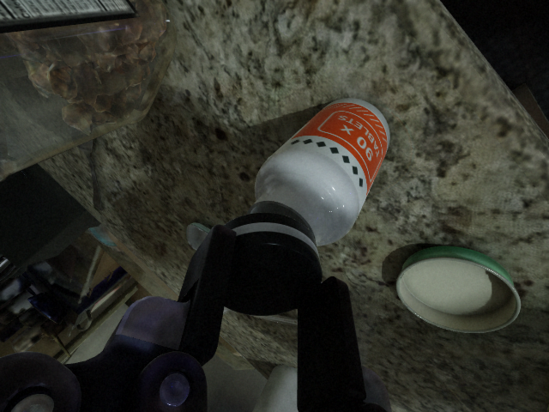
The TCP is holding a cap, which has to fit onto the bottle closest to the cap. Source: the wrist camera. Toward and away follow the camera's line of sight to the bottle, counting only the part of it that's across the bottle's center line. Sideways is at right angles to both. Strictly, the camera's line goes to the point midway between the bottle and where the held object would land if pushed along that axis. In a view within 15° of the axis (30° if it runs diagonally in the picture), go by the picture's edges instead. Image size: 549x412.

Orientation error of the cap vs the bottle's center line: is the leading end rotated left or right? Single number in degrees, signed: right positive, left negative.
-26
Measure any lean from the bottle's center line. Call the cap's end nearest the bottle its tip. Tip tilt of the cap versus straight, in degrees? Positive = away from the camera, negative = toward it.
+15°
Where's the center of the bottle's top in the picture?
[279, 233]
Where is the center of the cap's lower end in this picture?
[263, 253]
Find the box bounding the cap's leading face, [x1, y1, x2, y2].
[209, 211, 316, 287]
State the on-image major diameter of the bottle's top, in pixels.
78 px
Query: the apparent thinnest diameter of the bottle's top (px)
51 px
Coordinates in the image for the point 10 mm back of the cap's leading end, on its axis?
[263, 274]
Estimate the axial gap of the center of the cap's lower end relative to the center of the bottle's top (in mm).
12.6 mm
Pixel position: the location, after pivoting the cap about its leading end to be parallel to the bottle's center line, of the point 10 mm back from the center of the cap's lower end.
[249, 272]
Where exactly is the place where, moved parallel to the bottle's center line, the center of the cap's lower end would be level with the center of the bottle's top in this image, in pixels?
[278, 232]
